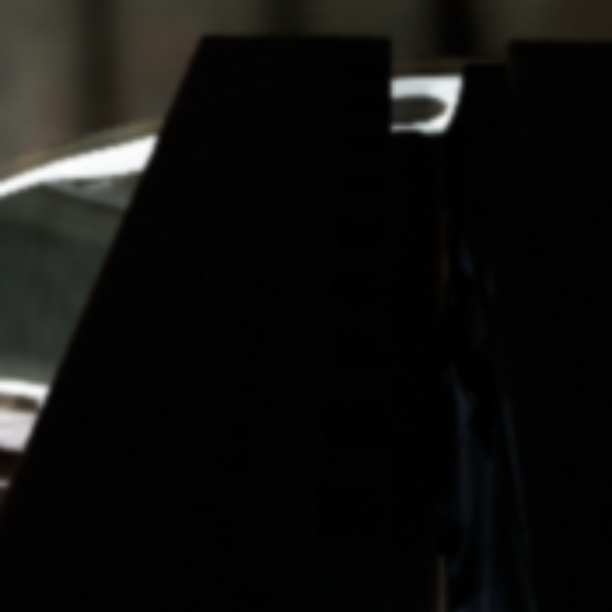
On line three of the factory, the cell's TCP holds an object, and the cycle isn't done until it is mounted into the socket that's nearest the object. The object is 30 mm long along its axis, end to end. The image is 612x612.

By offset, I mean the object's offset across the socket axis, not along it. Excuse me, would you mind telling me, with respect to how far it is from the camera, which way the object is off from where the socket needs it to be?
Too near the camera
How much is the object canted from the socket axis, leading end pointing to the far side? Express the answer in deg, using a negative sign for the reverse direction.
0
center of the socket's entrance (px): (408, 110)
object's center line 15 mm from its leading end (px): (405, 401)
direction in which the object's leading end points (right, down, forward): [0.01, -0.97, 0.23]
